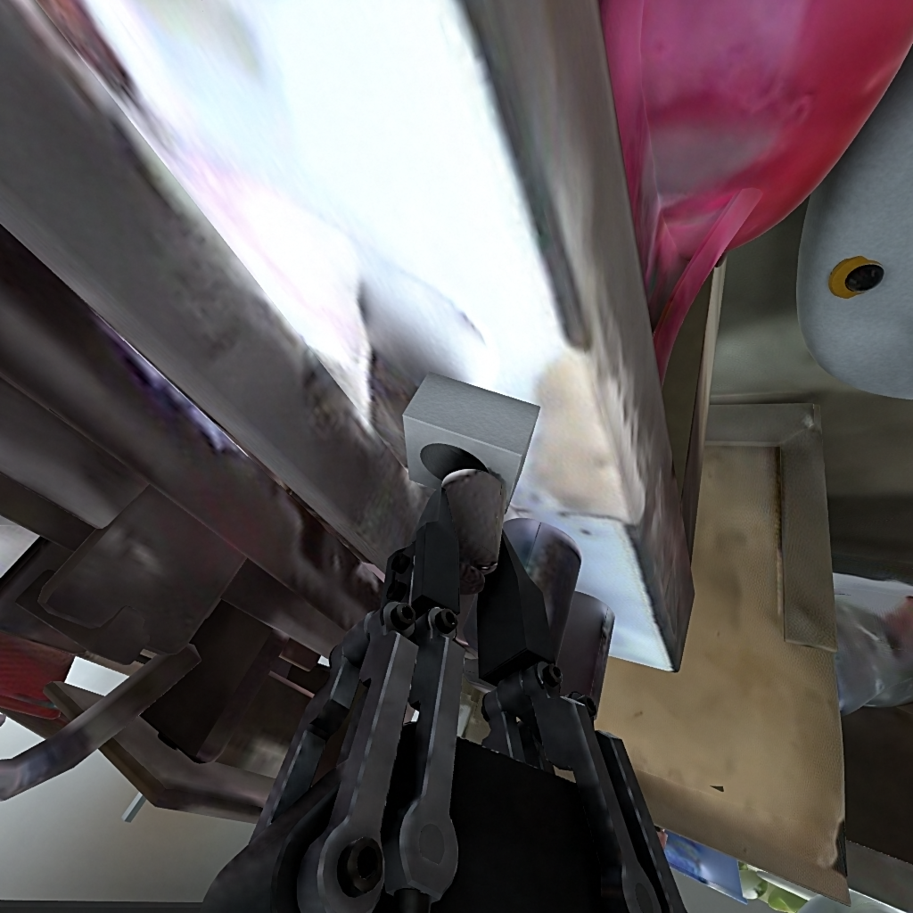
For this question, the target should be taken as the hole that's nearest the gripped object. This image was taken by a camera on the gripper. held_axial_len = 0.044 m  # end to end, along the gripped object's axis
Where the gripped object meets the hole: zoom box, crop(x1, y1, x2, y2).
crop(390, 370, 590, 570)
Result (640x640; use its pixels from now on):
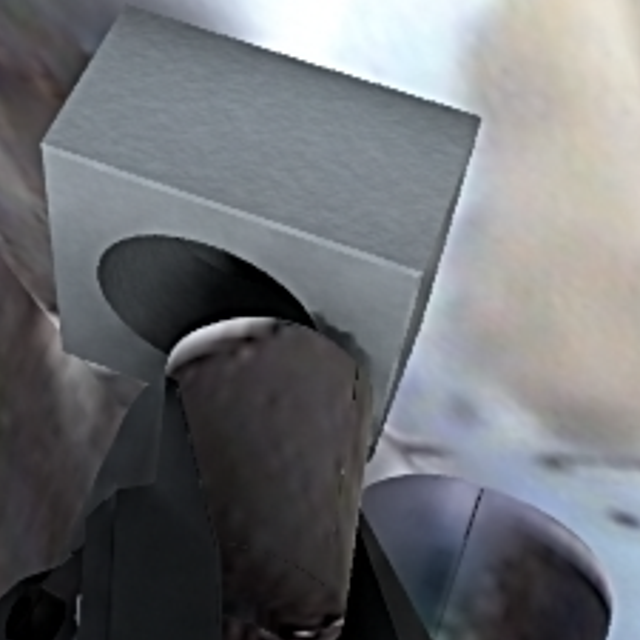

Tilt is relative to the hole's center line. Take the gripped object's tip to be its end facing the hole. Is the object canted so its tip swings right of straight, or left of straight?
Left

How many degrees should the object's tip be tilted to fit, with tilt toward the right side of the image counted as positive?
9°

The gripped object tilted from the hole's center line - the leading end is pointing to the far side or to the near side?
Far side

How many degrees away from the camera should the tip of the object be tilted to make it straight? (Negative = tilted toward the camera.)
-9°

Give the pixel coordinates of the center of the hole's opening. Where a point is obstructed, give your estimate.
(206,312)

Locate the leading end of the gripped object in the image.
(272,372)

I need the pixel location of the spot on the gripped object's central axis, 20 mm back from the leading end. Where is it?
(244,503)

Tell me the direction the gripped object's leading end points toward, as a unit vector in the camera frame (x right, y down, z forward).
[0.19, -0.72, 0.66]

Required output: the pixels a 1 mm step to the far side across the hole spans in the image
4.0

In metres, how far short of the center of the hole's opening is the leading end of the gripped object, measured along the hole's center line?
0.0047 m

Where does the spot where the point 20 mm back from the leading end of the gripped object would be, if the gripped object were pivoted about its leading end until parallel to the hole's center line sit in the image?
(214,506)

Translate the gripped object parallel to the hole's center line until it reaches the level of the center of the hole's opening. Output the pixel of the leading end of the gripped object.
(285,343)
